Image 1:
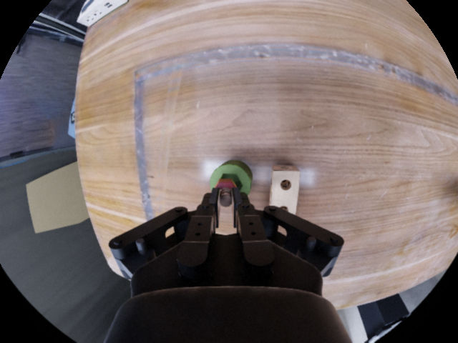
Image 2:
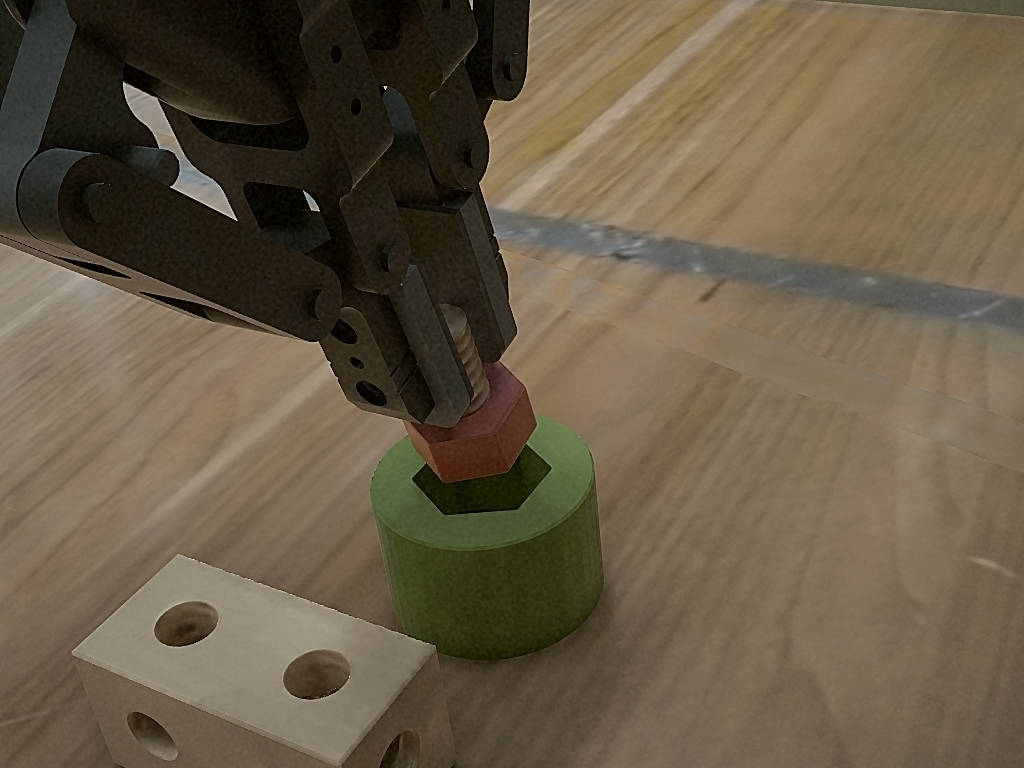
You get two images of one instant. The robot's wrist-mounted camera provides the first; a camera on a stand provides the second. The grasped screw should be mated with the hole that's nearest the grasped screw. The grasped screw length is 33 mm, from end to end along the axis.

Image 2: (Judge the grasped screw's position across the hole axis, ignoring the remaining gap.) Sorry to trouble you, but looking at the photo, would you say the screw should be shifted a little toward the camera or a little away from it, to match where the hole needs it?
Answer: toward

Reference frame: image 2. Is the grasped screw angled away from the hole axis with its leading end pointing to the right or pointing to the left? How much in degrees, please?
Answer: right, 8°

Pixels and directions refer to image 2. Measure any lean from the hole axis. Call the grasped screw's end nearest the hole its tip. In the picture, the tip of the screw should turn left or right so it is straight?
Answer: left

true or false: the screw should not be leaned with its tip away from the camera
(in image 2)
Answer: true

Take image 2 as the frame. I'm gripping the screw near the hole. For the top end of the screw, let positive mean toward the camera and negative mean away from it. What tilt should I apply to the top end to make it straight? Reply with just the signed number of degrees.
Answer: -10
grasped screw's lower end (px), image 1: (225, 188)
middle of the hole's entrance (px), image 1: (229, 184)
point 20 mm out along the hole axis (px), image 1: (225, 191)
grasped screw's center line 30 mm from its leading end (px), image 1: (225, 200)
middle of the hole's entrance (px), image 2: (481, 473)
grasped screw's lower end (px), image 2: (475, 437)
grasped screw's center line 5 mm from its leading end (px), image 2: (469, 421)
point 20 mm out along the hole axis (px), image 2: (469, 393)
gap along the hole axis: 6.2 mm
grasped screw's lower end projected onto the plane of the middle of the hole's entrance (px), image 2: (479, 462)
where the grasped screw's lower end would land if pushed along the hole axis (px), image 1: (226, 186)

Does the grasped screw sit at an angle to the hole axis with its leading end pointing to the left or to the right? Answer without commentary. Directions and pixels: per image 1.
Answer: left
